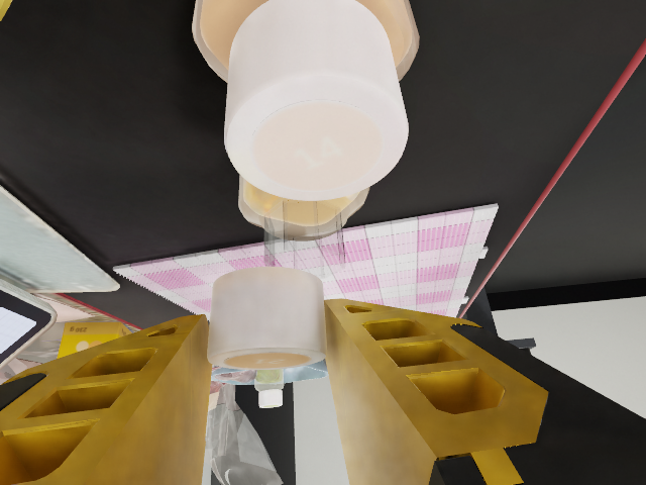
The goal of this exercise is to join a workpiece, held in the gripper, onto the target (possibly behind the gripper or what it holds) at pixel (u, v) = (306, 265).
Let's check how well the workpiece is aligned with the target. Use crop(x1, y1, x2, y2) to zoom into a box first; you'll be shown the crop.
crop(130, 160, 440, 470)
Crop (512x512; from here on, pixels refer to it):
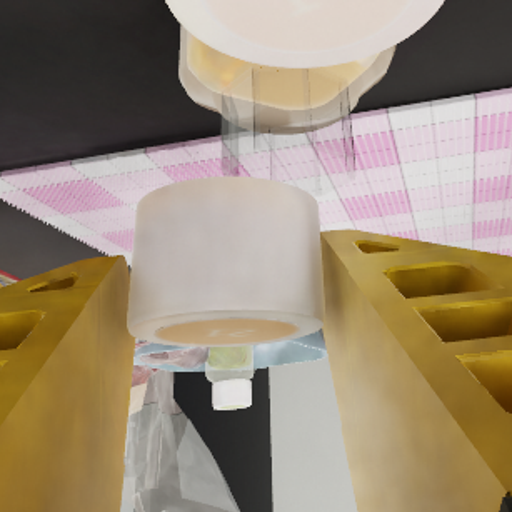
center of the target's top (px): (290, 174)
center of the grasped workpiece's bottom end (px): (229, 210)
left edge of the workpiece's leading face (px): (137, 212)
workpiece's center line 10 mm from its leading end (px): (228, 272)
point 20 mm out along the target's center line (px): (296, 296)
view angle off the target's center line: 66.2°
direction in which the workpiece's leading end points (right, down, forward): [-0.06, -0.89, 0.46]
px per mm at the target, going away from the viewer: 2.5
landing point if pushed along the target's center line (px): (229, 174)
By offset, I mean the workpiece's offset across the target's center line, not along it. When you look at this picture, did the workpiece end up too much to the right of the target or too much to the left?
left
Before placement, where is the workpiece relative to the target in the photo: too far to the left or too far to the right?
It's too far to the left.
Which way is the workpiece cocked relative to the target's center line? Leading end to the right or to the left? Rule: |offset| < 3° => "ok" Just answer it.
ok
